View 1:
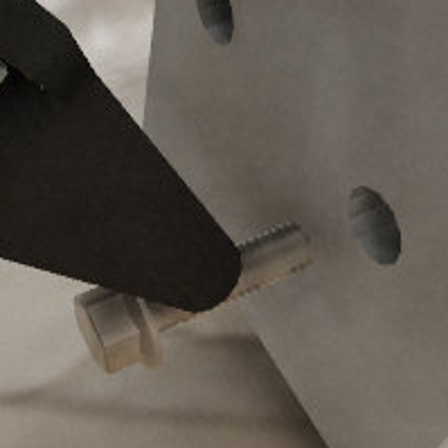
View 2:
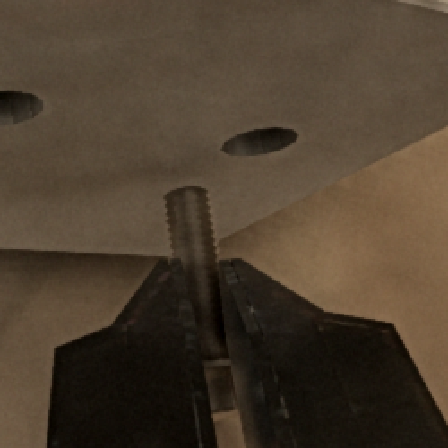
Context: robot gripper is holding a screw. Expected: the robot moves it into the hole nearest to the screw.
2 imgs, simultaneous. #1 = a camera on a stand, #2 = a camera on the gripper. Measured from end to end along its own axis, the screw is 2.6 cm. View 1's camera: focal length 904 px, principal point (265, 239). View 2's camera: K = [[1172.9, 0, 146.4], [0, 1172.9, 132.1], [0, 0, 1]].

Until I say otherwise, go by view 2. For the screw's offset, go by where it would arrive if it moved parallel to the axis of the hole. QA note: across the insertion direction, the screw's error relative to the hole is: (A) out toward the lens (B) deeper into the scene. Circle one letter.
B

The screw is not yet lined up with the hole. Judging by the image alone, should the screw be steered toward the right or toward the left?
Toward the right

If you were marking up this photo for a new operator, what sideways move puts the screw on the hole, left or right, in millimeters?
Right, 9.6 mm
